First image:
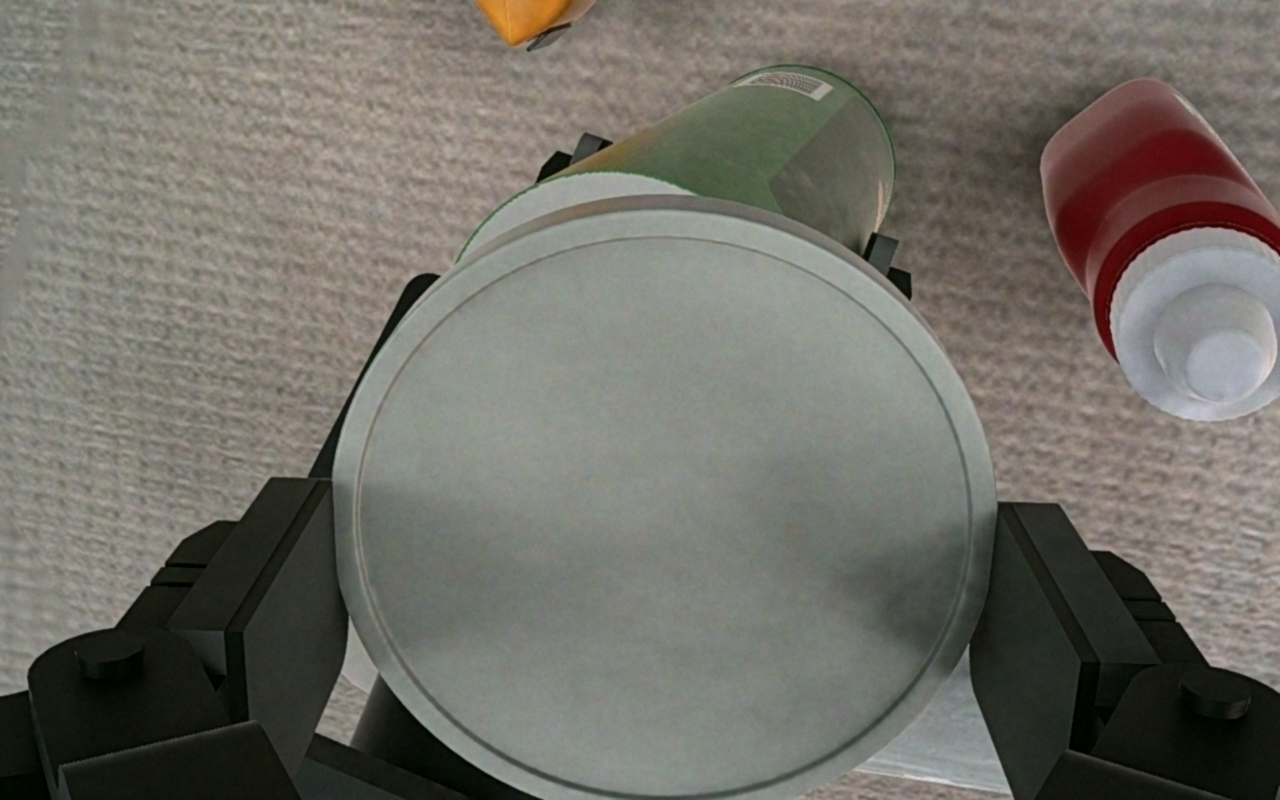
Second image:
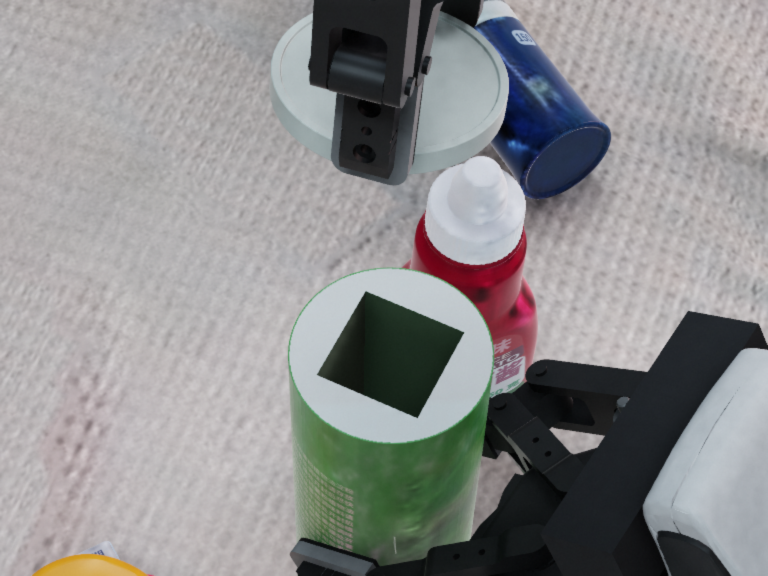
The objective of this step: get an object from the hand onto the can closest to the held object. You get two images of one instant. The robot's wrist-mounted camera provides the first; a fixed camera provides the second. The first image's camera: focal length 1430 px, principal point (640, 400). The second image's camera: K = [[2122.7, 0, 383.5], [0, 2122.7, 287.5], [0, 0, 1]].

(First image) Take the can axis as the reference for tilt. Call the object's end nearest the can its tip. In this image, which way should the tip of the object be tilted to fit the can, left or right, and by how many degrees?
Right, 12 degrees
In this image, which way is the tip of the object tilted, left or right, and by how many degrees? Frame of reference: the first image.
Left, 12 degrees
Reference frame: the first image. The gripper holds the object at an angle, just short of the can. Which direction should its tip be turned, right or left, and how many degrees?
Right, 12 degrees
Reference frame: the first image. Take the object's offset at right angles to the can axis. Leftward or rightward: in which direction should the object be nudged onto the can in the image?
Leftward
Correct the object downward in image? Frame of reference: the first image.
Yes
